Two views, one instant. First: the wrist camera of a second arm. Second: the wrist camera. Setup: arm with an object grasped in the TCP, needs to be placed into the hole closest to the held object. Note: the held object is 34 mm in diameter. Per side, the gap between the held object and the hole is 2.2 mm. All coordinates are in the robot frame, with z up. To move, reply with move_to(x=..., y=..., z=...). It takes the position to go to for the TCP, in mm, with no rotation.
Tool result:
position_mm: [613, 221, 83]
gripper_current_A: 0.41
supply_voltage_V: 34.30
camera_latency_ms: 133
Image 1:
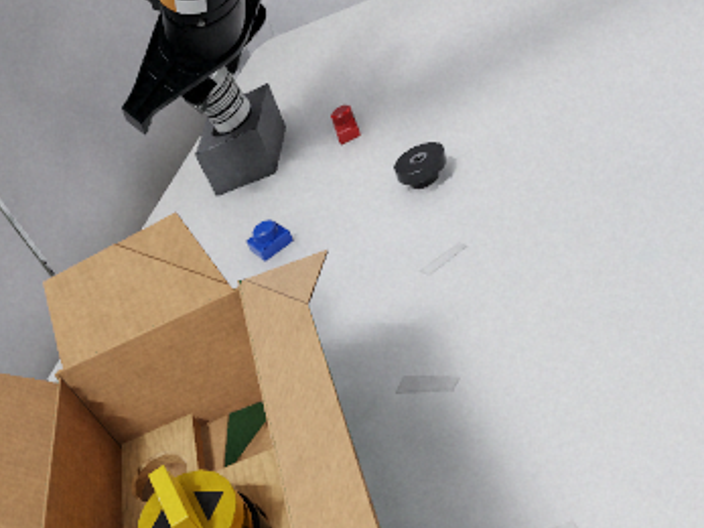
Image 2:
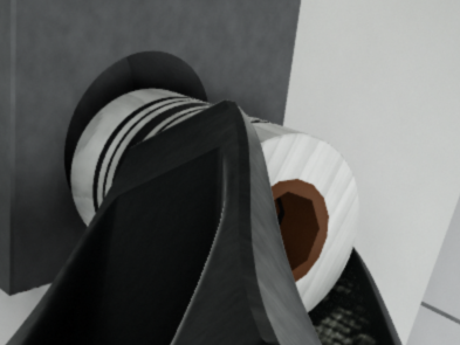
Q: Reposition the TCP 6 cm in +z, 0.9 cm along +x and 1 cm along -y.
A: move_to(x=622, y=211, z=143)
